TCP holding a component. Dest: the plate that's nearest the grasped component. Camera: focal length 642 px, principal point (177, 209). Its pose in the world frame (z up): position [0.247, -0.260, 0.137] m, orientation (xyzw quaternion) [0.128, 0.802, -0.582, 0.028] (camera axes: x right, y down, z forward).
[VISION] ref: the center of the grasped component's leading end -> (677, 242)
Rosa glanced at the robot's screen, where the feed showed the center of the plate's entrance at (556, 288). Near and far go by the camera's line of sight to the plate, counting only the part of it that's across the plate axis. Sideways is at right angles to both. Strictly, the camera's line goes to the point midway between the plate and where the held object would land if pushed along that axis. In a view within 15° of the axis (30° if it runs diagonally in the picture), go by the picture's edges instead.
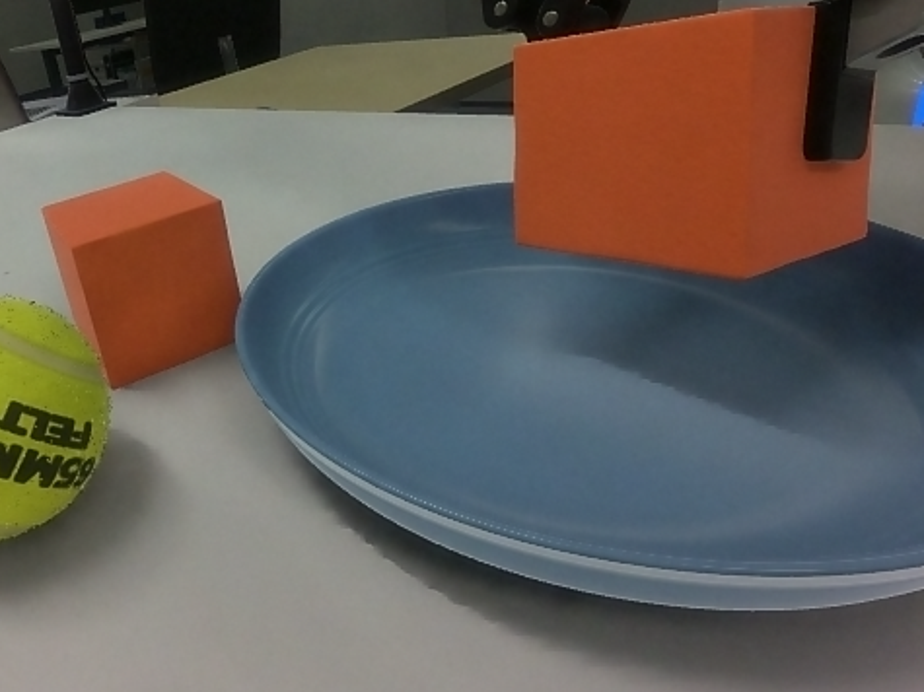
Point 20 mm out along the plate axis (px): (556, 228)
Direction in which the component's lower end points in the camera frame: [0.09, 0.99, 0.14]
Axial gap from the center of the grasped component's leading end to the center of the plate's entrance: 11 mm
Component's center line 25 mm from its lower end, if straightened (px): (682, 160)
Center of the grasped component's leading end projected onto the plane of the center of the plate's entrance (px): (675, 275)
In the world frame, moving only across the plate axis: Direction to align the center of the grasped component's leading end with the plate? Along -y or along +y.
-y
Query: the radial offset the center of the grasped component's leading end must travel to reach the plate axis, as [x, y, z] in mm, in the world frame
[30.9, -9.8, 0.0]
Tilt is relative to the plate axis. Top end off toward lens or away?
away
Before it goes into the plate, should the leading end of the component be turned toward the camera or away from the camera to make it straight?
away
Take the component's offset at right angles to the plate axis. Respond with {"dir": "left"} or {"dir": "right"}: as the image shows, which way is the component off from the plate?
{"dir": "right"}
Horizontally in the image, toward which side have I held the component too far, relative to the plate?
The right.
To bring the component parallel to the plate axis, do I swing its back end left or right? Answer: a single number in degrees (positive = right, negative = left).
+1
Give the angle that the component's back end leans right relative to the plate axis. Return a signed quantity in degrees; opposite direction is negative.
-1
